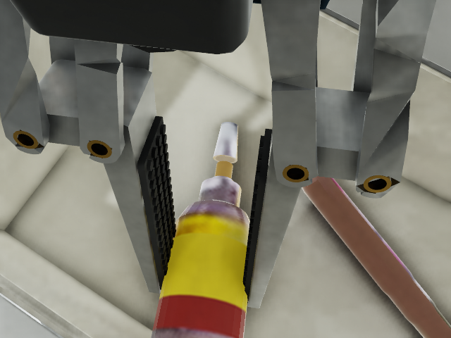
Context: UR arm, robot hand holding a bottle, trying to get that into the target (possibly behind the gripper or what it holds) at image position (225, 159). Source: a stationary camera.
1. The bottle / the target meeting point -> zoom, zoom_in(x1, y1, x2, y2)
zoom_in(190, 140, 290, 240)
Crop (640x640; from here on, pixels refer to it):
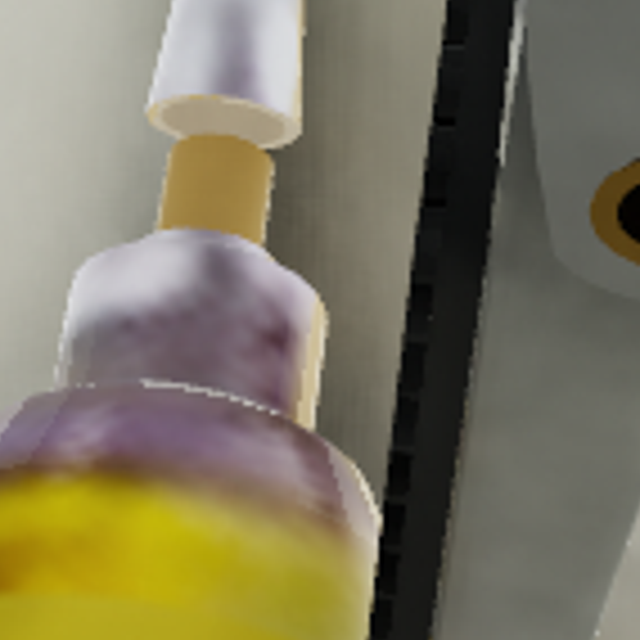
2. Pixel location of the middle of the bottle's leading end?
[221, 162]
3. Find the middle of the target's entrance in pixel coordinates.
[223, 122]
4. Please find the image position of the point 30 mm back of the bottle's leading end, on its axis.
[159, 551]
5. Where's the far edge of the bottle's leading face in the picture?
[216, 190]
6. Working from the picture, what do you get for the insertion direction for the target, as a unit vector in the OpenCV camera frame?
[0.13, -0.94, 0.31]
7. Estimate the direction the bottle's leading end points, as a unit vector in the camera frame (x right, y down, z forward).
[0.13, -0.84, 0.53]
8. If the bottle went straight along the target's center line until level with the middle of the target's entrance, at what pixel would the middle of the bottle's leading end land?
[223, 141]
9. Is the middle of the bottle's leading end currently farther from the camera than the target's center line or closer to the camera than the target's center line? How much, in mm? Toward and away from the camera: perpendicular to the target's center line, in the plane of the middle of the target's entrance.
Farther, 3.9 mm
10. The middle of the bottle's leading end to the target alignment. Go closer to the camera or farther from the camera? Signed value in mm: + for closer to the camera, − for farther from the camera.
+3.9
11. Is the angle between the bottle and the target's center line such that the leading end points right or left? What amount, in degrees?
Right, 1°
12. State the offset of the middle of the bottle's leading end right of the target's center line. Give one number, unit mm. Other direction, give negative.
+0.2
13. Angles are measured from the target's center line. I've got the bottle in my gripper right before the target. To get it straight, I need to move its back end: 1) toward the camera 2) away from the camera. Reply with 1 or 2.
2
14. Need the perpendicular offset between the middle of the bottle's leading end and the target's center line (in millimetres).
3.9 mm
